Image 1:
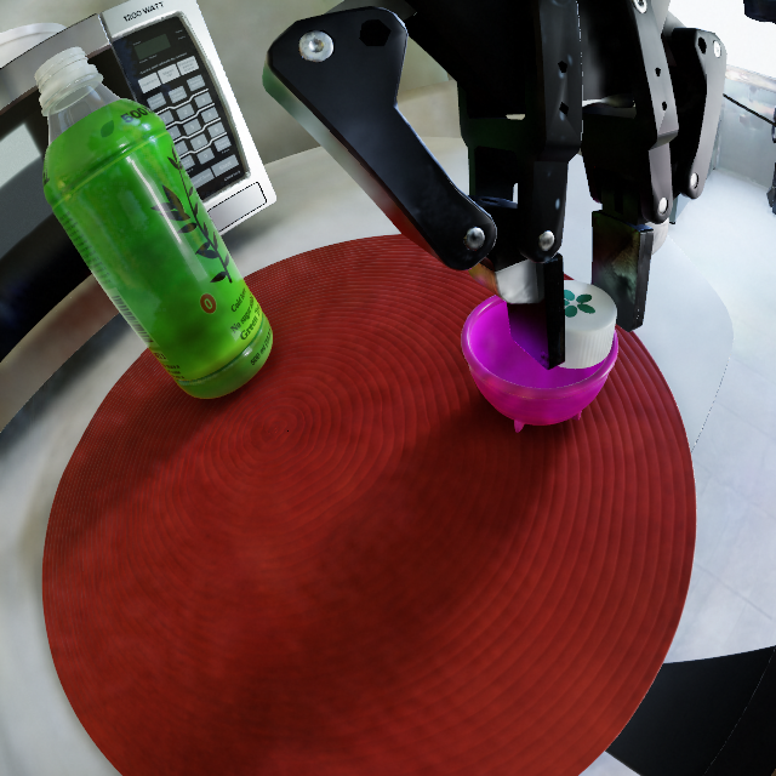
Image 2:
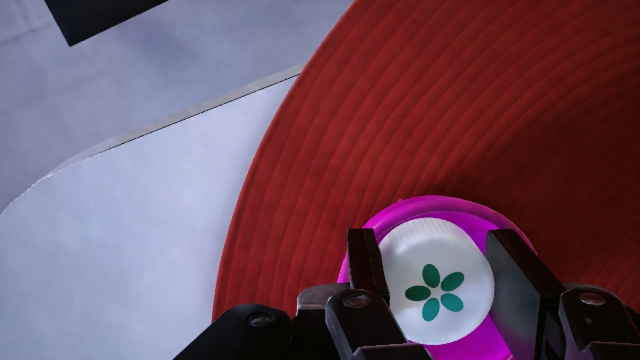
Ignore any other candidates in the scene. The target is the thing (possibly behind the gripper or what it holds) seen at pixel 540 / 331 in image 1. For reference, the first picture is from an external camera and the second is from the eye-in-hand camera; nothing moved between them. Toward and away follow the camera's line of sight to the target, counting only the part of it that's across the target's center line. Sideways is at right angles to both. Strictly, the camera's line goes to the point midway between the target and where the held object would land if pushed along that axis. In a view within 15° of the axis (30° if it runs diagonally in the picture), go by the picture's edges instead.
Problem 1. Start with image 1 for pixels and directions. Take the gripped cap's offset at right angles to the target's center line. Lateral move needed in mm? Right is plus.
-11 mm
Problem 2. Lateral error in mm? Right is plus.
11 mm
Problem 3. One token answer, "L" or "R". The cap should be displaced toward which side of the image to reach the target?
L
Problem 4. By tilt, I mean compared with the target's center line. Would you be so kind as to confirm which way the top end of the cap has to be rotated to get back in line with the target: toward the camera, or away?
Toward
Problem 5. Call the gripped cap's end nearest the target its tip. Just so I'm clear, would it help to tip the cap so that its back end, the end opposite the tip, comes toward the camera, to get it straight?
Yes
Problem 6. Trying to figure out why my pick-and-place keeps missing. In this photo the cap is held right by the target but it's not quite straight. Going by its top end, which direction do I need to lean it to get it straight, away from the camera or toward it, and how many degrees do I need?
Toward the camera, 2°
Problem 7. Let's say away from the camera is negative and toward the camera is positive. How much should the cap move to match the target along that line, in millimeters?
-5 mm
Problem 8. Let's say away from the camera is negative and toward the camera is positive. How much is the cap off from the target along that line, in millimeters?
+5 mm
